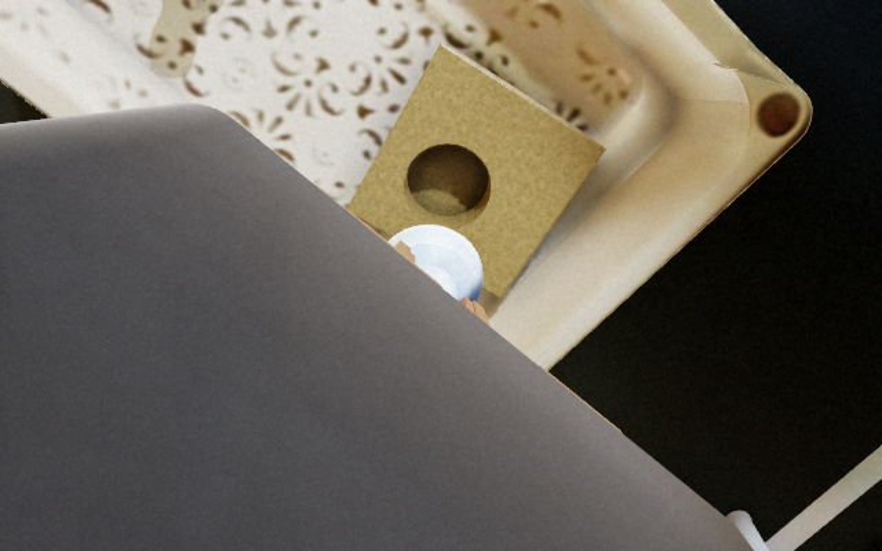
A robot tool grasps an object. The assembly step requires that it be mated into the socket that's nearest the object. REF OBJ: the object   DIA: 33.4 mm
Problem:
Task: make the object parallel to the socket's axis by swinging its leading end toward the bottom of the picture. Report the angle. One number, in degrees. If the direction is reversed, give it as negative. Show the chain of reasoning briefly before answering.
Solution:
Leading end at x=429, y=275
10 mm back along its center line: x=427, y=288
If it were straight, that would be at x=427, y=288
The difference has a component of 0.5 px toward the bottom of the picture
At about 3.09 px/mm, that's 0.5 / 3.09 = 0.2 mm
Its rear end leans asin(0.2 / 10) = 1° that way, so its leading end points toward the top of the picture
=> +1

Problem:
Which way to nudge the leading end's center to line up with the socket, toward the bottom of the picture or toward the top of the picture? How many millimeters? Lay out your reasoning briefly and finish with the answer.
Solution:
Leading end at x=429, y=275, socket at x=447, y=187
Gap along the axis ≈ 83.4 mm
Pushed straight in, it lands at x=437, y=204
Its miss has a component of 16.6 px toward the bottom of the picture
Scale that way ≈ 2.26 px/mm
Offset = 16.6 / 2.26 = 7.3 mm
=> Up, 7.3 mm

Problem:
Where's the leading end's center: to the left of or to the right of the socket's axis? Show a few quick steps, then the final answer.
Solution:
Leading end at x=429, y=275, socket at x=447, y=187
Gap along the axis ≈ 83.4 mm
Pushed straight in, it lands at x=437, y=204
Its miss has a component of 10.0 px to the left
Scale that way ≈ 2.31 px/mm
Offset = 10.0 / 2.31 = 4.3 mm
=> Left

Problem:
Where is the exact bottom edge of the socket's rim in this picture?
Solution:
x=447, y=229

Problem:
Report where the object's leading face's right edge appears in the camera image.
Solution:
x=482, y=276

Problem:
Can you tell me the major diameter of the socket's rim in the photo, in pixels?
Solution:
88 px

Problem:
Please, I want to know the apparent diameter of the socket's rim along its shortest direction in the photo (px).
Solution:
85 px

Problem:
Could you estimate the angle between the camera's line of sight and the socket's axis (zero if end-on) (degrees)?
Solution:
14°

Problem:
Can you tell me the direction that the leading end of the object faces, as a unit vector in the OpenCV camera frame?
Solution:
[0.03, -0.39, 0.92]
